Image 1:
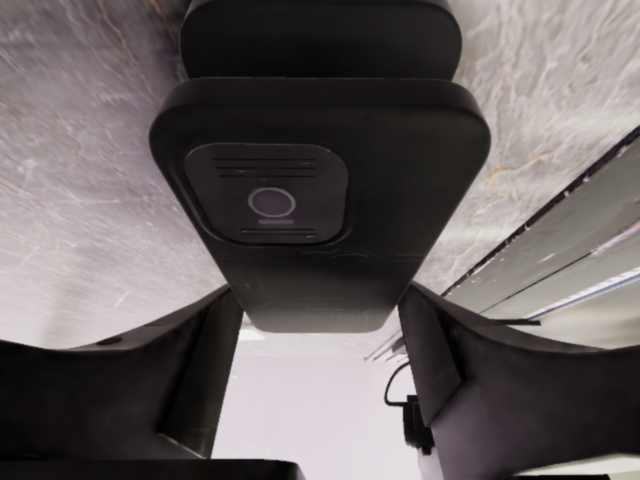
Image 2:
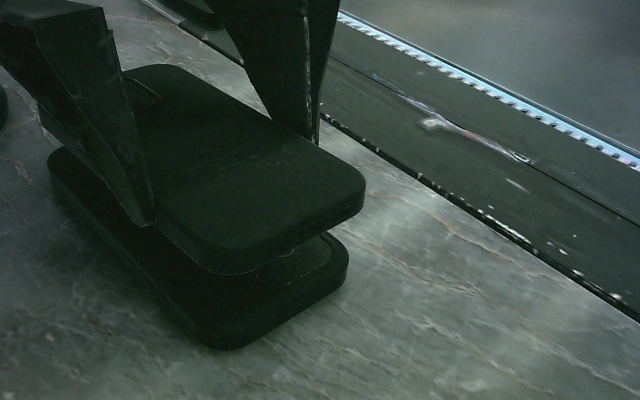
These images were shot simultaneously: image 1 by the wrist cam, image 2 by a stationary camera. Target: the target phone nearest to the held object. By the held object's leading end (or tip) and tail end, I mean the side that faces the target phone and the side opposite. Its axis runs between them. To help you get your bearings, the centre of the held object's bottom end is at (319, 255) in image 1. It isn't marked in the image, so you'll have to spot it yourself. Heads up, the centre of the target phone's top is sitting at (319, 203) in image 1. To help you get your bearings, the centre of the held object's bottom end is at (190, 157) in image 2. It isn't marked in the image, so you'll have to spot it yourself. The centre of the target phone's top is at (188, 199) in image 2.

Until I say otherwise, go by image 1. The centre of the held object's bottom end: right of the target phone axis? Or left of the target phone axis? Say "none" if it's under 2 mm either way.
none
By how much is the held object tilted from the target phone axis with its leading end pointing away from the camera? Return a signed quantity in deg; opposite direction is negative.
3
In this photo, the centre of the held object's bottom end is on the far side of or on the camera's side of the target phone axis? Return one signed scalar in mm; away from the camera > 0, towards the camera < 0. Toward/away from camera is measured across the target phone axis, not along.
3
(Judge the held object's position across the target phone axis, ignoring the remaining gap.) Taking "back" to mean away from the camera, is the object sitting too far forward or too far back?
too far back
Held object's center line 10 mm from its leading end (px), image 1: (319, 277)
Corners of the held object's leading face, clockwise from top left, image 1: (137, 73), (502, 76), (378, 315), (258, 314)
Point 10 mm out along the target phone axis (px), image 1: (319, 222)
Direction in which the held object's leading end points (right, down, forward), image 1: [0.00, -0.84, 0.54]
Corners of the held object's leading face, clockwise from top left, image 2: (30, 117), (170, 79), (378, 205), (223, 288)
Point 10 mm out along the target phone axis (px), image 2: (187, 182)
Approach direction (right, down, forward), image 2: [-0.09, 0.79, 0.60]
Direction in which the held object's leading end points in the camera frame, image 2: [-0.06, 0.82, 0.57]
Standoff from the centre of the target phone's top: 25 mm
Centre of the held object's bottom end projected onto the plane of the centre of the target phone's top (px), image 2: (192, 203)
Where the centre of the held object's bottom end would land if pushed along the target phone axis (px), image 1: (319, 207)
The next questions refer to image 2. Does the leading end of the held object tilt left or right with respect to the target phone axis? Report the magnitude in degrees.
Right, 2°
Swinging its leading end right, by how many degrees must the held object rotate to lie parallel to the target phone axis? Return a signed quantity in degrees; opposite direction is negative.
-2
